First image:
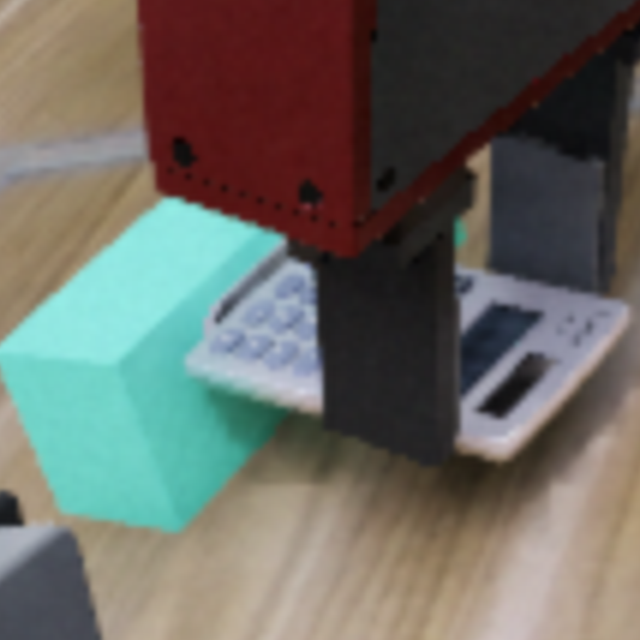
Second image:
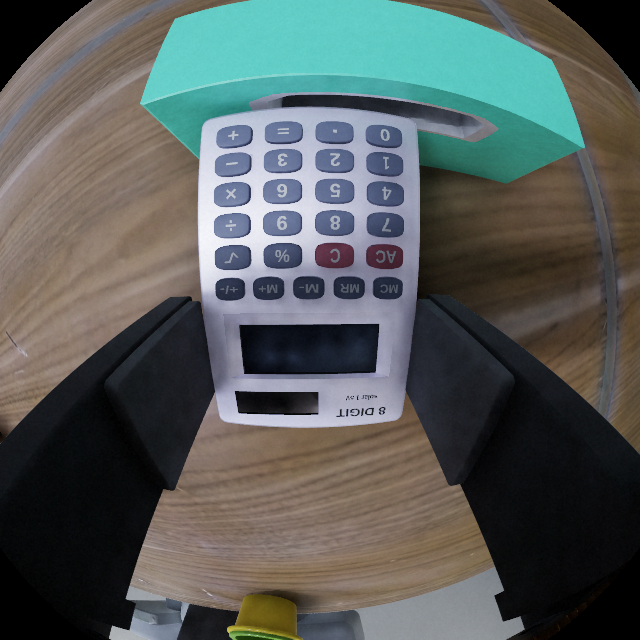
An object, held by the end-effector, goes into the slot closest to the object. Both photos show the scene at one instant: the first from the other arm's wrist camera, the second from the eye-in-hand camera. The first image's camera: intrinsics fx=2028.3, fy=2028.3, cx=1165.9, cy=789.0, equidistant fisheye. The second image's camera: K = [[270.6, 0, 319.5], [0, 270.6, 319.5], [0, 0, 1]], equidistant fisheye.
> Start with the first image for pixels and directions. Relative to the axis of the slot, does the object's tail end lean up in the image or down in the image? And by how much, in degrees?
6 degrees down
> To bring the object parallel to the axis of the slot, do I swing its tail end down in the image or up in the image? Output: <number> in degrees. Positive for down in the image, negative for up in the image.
-6
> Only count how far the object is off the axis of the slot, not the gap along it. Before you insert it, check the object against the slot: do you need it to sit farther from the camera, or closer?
Farther
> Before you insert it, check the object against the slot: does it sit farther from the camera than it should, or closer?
Closer
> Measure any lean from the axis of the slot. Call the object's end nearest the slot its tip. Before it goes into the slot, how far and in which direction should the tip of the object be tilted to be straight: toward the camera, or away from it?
5° away from the camera
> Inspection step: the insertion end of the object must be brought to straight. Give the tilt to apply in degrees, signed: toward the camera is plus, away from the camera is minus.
-5°
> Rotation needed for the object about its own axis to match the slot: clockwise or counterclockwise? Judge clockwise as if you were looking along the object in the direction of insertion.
counterclockwise
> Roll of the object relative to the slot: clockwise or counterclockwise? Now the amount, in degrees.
2 degrees clockwise
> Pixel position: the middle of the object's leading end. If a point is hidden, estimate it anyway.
(250, 306)
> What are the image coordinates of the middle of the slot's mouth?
(293, 264)
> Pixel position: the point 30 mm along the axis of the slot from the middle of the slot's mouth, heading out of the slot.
(392, 272)
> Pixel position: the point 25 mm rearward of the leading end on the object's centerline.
(337, 326)
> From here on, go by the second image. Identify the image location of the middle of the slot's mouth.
(381, 111)
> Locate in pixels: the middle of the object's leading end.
(309, 111)
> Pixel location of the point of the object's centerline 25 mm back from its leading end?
(308, 200)
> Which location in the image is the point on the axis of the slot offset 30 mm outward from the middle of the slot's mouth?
(387, 214)
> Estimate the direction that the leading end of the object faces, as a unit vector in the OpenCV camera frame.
[0.00, -0.96, -0.27]
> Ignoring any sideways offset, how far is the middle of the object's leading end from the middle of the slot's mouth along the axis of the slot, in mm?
2 mm
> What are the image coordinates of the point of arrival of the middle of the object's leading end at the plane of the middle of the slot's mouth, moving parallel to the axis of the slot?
(309, 106)
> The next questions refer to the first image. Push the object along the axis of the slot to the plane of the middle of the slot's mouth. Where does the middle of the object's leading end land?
(245, 305)
